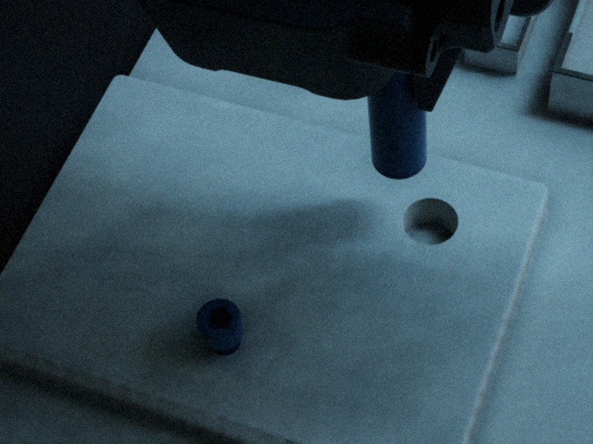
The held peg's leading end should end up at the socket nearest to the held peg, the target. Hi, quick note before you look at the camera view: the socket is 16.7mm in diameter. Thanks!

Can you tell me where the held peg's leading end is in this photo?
x=399, y=157
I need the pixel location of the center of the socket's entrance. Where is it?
x=430, y=220
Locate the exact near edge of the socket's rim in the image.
x=430, y=244
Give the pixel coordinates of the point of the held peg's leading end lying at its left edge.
x=371, y=158
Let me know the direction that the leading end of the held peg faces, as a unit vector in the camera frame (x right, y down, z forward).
[0.09, 0.55, 0.83]
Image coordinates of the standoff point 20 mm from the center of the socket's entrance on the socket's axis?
x=430, y=183
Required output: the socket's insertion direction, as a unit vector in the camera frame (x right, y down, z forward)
[0.08, 0.54, 0.84]
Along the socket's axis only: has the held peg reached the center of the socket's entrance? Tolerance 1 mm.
no
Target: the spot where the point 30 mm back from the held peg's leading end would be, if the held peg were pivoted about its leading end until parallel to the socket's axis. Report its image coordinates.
x=397, y=93
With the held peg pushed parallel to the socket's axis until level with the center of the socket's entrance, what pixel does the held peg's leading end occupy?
x=400, y=206
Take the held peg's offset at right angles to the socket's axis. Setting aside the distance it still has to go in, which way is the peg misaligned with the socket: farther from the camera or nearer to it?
Farther
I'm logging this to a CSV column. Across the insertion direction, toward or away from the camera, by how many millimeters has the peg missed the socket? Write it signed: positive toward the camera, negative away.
-5.3
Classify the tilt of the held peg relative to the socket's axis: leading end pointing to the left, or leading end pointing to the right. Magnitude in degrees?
right, 1 degree
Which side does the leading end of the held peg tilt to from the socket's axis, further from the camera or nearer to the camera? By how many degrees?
nearer, 1 degree
